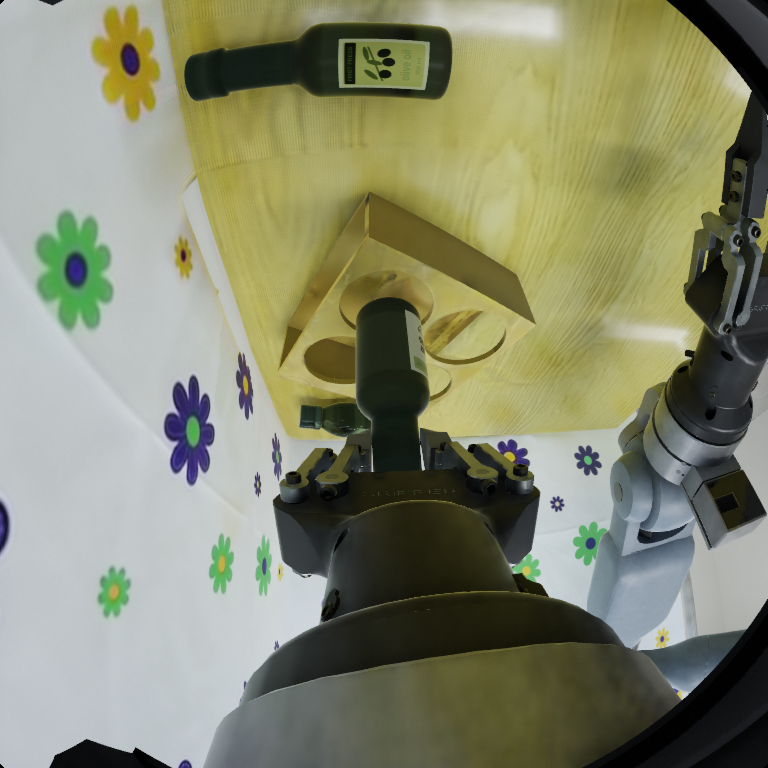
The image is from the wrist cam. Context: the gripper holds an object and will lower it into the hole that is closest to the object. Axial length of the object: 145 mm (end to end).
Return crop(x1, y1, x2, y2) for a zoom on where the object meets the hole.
crop(220, 180, 510, 470)
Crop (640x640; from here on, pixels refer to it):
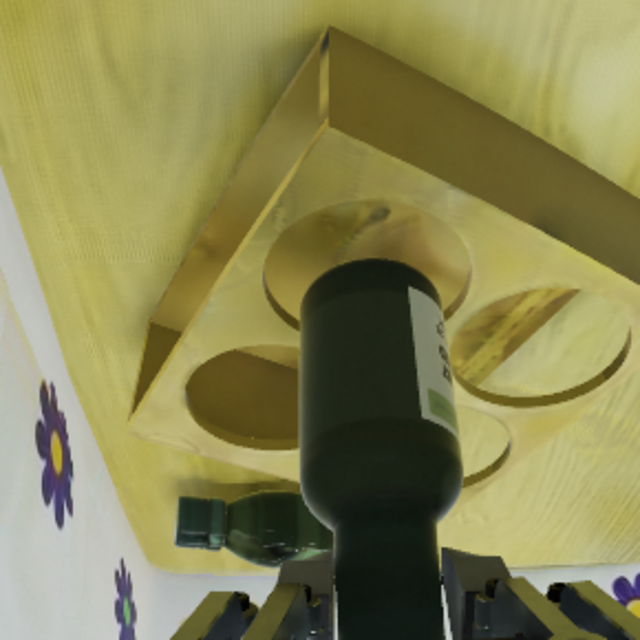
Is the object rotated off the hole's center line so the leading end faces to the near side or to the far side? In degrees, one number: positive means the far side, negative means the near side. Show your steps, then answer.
If it were straight, the object would be seen about 46° from end-on
It's seen about 48° from end-on
Its tail end leans 48 - 46 = 2° to the far side, so its leading end points to the near side
So: -2
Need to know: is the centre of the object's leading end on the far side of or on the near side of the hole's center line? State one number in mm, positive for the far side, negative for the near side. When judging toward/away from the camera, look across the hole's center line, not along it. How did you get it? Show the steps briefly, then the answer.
Leading end at [370, 300], hole at [367, 280]
Gap along the axis ≈ 2.8 mm
Pushed straight in, it lands at [369, 294]
Its miss has a component of 14.3 px to the far side
Scale that way ≈ 2.1 px/mm
Offset = 14.3 / 2.1 = 6.8 mm
So: 6.8
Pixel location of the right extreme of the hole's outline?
[472, 276]
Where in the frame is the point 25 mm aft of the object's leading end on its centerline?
[373, 359]
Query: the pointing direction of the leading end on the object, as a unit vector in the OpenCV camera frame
[-0.04, -0.85, 0.53]
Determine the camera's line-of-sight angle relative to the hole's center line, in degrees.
45 deg
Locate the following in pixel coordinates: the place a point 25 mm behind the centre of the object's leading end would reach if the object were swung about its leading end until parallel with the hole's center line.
[373, 358]
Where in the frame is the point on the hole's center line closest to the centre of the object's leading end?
[367, 286]
